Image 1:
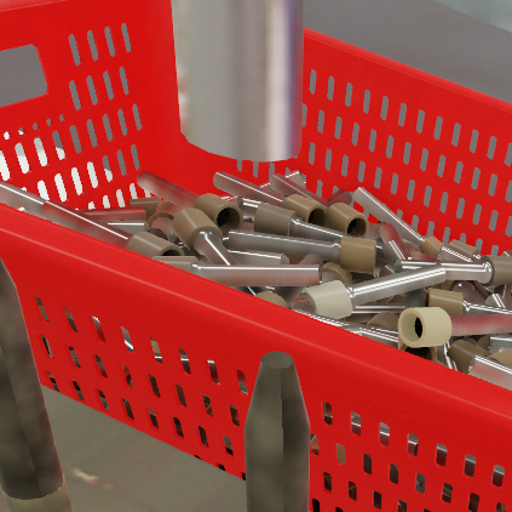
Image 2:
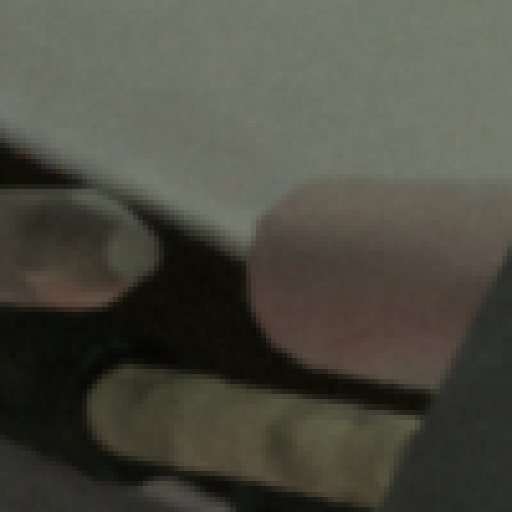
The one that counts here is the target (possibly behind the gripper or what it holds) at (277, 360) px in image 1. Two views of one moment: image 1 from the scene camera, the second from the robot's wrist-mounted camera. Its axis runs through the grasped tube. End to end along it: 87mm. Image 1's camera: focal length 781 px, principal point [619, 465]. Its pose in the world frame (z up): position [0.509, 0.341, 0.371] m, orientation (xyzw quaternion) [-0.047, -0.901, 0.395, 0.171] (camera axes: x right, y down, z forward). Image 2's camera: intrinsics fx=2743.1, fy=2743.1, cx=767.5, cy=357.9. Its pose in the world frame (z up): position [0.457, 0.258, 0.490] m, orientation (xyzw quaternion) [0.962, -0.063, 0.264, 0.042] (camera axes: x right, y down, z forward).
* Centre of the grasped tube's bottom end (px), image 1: [243, 138]
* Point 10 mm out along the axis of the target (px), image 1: [277, 295]
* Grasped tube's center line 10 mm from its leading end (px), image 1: [240, 41]
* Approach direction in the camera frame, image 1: [-0.27, 0.73, 0.63]
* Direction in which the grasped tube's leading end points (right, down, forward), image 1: [-0.27, 0.75, 0.61]
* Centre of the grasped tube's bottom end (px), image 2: [338, 273]
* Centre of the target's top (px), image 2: [133, 251]
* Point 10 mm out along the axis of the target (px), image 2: [180, 253]
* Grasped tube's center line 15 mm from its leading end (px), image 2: [439, 285]
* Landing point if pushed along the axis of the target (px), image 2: [183, 265]
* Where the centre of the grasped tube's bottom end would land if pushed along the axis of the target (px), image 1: [249, 351]

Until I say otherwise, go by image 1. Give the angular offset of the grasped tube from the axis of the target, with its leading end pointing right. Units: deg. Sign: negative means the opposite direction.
0

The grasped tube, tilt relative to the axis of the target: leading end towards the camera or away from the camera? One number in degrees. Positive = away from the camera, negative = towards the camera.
-1

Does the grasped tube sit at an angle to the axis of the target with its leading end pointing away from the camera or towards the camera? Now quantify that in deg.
Towards, 1 degree

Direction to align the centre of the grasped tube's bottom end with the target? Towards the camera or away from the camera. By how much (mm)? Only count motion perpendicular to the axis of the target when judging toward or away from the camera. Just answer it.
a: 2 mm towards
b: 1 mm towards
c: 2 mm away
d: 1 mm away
a
